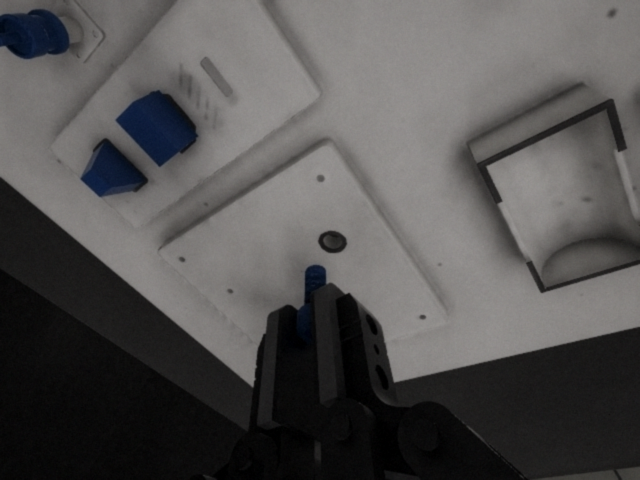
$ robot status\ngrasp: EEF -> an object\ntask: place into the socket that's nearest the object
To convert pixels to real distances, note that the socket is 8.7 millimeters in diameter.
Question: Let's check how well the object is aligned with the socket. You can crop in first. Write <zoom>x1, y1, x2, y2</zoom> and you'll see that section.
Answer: <zoom>250, 150, 400, 300</zoom>
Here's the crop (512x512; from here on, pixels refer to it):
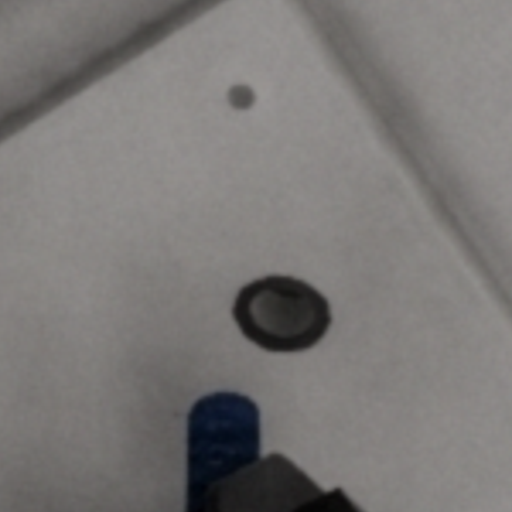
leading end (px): [223, 414]
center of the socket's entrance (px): [281, 315]
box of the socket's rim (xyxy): [249, 287, 314, 341]
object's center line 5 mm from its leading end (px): [224, 447]
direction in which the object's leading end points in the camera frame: [-0.01, -0.64, 0.77]
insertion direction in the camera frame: [0.17, -0.59, 0.79]
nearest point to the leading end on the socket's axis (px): [245, 466]
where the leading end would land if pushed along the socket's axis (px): [264, 266]

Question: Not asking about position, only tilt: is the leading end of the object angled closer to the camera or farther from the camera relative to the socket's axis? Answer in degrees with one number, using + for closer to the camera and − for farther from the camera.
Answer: 1

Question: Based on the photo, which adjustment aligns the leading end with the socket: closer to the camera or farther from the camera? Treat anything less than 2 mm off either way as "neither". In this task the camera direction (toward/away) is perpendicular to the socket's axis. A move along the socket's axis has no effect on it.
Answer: farther

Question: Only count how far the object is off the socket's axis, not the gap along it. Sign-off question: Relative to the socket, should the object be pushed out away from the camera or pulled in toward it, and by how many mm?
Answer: Out away from the camera, 6.9 mm

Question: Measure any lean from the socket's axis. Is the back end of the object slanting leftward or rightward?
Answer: It slants rightward.

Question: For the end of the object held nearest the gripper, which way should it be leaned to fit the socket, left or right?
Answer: left
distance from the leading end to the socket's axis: 7.9 mm
